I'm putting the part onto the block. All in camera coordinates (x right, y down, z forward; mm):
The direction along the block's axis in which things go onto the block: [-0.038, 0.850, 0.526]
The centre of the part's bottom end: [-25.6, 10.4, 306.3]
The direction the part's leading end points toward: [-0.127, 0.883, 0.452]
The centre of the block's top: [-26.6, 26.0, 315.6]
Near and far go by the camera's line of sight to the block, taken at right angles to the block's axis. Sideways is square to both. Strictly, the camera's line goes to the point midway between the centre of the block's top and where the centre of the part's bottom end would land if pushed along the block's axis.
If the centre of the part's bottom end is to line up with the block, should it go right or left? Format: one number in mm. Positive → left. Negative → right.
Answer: 0.3
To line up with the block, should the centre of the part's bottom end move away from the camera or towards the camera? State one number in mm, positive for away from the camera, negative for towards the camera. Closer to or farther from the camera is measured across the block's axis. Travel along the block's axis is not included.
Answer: -0.3
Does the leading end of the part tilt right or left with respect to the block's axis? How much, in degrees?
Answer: 5° left
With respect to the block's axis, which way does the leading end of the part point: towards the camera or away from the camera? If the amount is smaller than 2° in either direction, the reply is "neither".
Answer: Towards
